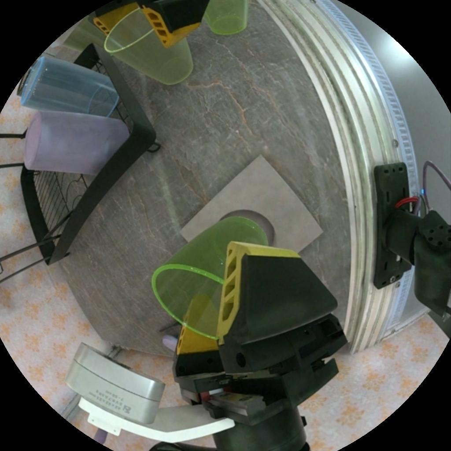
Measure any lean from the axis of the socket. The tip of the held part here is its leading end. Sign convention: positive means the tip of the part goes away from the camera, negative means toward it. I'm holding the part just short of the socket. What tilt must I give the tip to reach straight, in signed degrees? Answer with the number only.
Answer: 16
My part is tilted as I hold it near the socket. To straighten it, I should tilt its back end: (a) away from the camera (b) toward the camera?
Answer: b
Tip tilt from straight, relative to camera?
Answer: 16° toward the camera.
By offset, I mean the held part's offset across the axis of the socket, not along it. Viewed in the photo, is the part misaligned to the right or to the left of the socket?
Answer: Left
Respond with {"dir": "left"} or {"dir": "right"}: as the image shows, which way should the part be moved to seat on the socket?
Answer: {"dir": "right"}
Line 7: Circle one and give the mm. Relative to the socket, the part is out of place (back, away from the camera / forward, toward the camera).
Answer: Forward, toward the camera, 2.2 mm
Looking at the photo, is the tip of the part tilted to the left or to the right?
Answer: To the right.
